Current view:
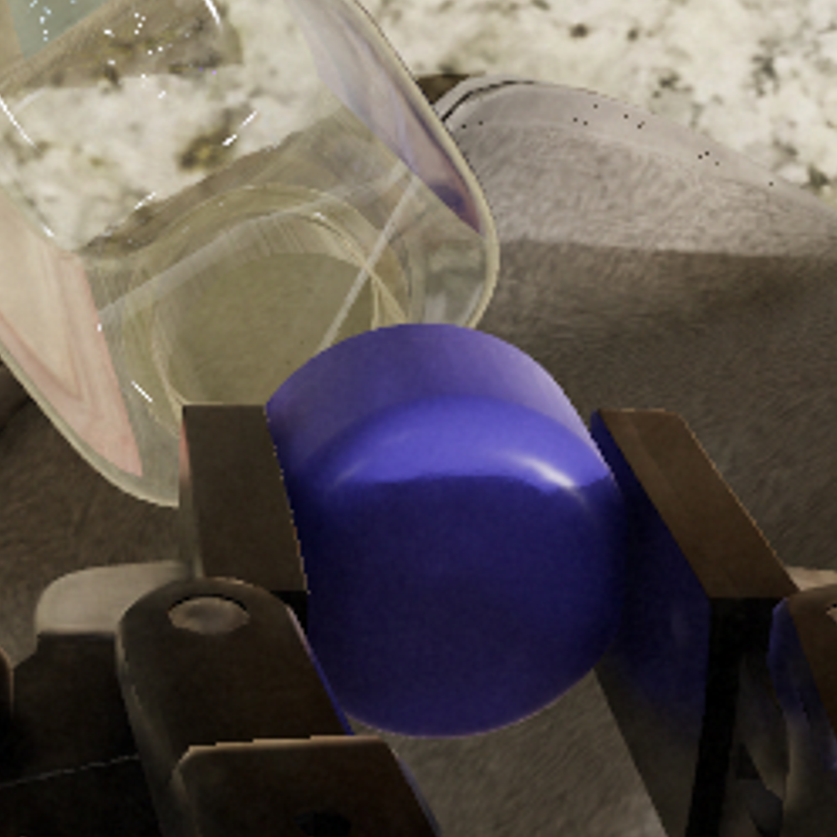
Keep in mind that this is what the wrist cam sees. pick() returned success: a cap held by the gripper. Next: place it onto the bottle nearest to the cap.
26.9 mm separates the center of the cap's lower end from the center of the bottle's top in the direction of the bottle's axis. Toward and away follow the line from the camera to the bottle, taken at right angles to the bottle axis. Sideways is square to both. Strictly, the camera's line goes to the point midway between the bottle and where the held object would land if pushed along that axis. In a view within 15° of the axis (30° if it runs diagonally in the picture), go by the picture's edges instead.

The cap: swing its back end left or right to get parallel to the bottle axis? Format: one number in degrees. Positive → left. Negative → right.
-4.0

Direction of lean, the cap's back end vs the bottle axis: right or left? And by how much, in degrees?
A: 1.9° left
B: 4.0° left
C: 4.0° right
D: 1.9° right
B

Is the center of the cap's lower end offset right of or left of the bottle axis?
Right

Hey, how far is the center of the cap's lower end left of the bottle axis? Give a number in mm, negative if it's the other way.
-4.6

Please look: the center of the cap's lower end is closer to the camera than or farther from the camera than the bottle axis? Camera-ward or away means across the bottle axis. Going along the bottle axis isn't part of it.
Farther

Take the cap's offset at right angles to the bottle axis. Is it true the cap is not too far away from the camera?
No

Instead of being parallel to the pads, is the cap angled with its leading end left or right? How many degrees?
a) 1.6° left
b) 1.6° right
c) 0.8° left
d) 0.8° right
a
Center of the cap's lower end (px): (412, 486)
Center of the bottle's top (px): (292, 371)
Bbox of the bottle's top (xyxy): [167, 251, 416, 487]
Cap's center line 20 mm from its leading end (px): (456, 592)
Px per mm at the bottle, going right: 9.9
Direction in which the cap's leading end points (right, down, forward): [-0.03, -0.32, 0.95]
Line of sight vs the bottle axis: 22.9°
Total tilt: 4.0°
